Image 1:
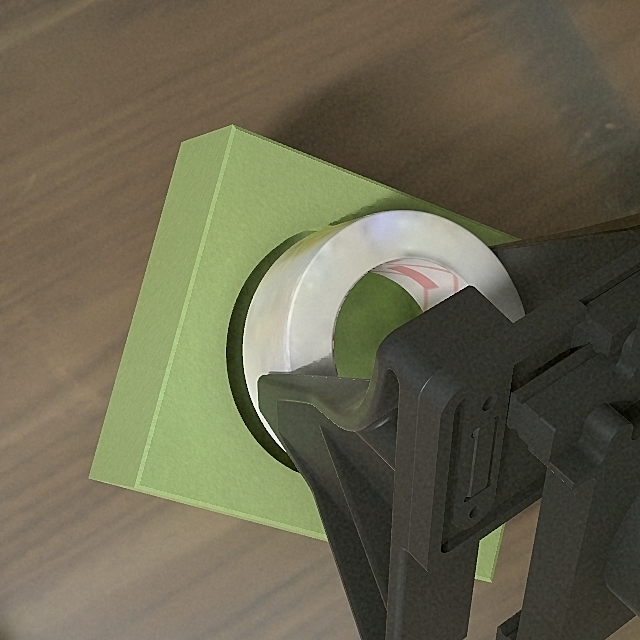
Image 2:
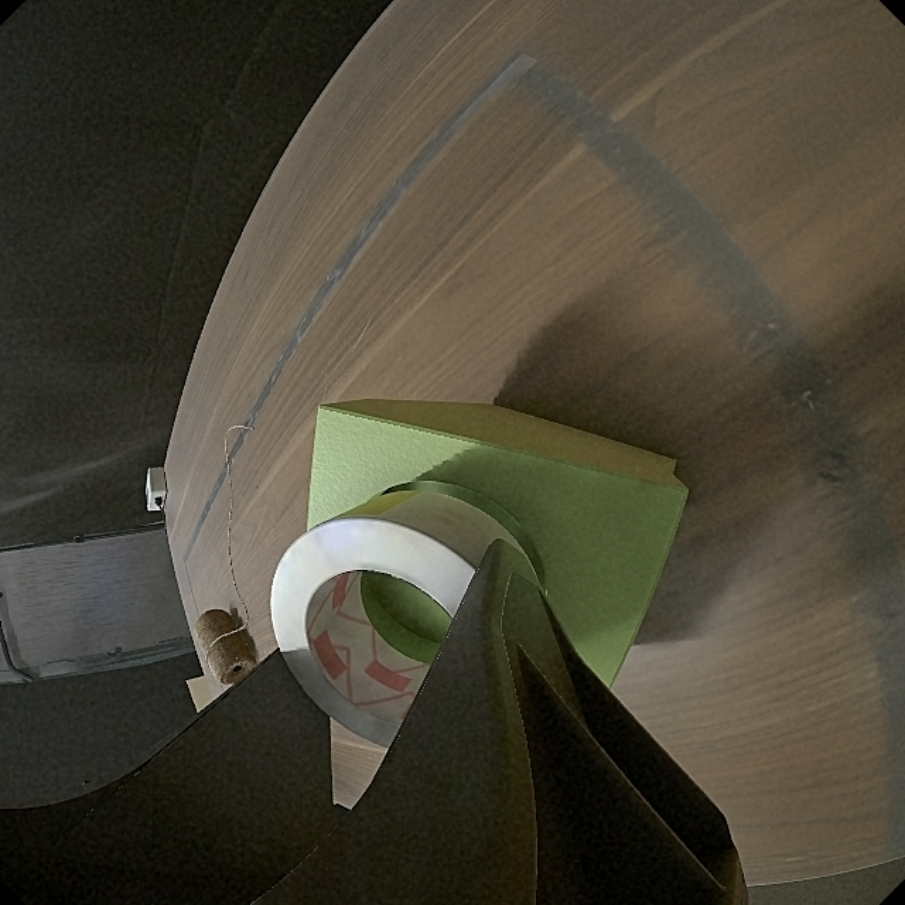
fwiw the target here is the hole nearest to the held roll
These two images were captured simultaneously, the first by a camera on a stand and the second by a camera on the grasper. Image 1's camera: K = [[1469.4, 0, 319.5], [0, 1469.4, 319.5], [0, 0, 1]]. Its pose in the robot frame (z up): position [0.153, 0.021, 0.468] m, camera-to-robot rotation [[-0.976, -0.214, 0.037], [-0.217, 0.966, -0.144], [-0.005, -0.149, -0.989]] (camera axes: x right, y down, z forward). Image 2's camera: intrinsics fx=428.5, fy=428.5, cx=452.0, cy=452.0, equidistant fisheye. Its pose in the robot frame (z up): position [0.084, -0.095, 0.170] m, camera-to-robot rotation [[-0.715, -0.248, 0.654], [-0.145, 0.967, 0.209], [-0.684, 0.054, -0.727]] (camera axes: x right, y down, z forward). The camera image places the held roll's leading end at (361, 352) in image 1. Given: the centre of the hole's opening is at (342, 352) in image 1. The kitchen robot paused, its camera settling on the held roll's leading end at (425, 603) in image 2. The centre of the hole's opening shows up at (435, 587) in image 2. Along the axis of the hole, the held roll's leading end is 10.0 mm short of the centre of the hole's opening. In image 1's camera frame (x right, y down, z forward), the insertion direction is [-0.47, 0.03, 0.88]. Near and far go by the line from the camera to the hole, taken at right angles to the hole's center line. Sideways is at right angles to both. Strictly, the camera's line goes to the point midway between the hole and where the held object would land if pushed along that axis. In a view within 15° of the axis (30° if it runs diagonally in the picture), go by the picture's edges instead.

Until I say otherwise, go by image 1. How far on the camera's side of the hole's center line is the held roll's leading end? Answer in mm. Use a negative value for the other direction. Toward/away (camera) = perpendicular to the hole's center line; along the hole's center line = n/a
-0.2
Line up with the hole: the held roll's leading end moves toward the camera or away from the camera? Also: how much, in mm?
toward, 0.2 mm
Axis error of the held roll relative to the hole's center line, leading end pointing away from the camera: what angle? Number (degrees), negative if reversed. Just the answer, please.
3
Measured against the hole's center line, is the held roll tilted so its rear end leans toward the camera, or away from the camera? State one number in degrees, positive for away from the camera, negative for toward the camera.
-3
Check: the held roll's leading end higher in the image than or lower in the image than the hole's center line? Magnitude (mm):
0.0 mm
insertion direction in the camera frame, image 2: [0.25, -0.17, 0.95]
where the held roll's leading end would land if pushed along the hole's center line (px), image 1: (343, 352)
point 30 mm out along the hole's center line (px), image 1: (401, 352)
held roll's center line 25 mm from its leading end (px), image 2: (387, 648)
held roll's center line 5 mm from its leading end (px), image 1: (370, 351)
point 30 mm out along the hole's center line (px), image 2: (400, 641)
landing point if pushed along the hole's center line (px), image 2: (436, 588)
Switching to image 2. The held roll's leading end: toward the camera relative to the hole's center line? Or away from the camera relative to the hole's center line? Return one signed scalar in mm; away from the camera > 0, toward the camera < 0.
-0.1
